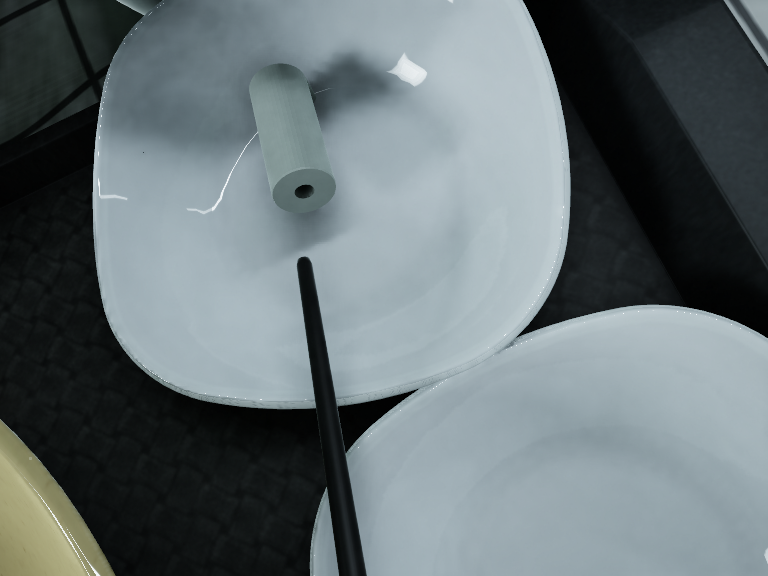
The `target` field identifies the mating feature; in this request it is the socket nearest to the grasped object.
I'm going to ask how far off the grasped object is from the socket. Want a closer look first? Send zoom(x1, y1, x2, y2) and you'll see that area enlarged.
zoom(190, 170, 390, 370)
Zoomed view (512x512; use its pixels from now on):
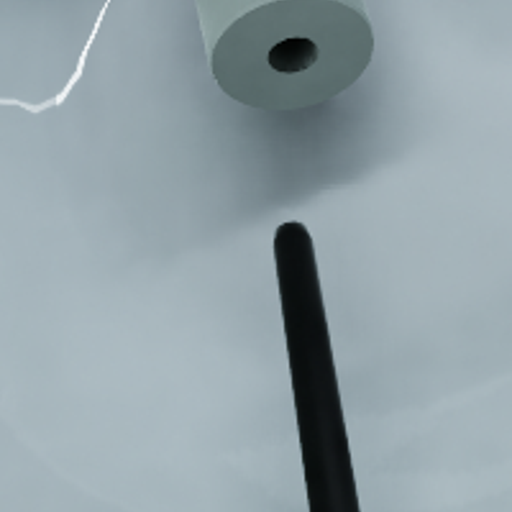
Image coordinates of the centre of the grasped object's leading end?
[290, 226]
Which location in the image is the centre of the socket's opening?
[293, 55]
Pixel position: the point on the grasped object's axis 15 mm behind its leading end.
[312, 365]
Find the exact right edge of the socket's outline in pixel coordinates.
[318, 49]
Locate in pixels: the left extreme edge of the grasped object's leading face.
[271, 230]
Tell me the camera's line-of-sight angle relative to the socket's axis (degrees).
48.5 degrees
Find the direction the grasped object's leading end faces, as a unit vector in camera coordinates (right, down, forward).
[-0.19, -0.85, 0.50]
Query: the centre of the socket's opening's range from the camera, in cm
18.2 cm
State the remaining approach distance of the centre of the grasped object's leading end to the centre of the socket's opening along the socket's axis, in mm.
20.7 mm
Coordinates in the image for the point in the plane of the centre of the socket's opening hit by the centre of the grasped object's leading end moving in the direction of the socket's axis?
[252, 62]
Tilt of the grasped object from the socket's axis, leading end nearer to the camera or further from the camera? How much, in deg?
Nearer, 2.9 degrees
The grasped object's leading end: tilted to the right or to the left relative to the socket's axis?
Right
